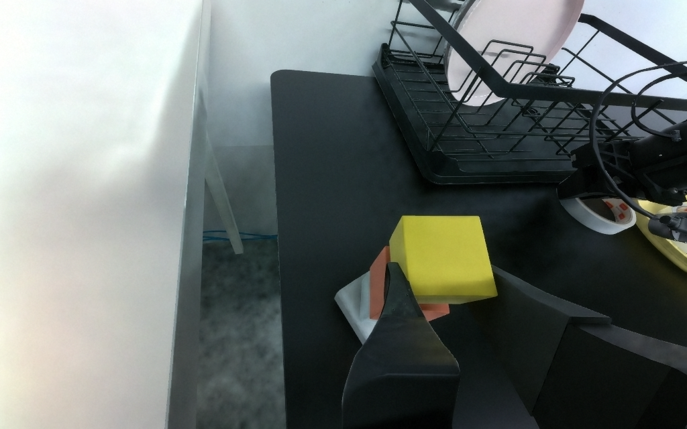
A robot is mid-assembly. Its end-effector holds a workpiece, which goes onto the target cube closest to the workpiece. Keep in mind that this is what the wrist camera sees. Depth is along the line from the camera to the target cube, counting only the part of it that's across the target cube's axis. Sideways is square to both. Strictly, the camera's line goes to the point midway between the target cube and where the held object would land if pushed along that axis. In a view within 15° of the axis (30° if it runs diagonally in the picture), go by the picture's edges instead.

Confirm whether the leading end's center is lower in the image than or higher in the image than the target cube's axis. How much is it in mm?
0.7 mm higher
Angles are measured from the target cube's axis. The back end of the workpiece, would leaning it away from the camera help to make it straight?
Yes
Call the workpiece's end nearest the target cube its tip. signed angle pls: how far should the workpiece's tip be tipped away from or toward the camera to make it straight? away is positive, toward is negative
-14°
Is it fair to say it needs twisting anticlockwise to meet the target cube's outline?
No
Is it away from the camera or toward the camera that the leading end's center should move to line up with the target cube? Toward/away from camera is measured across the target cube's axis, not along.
toward
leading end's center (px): [422, 270]
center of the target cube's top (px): [416, 277]
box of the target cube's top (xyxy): [385, 244, 451, 313]
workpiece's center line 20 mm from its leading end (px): [434, 261]
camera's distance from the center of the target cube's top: 14.7 cm
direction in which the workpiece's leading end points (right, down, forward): [0.02, 0.42, 0.91]
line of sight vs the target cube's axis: 32°
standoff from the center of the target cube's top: 6.3 mm
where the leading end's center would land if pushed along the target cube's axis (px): [417, 274]
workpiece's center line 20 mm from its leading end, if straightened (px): [441, 255]
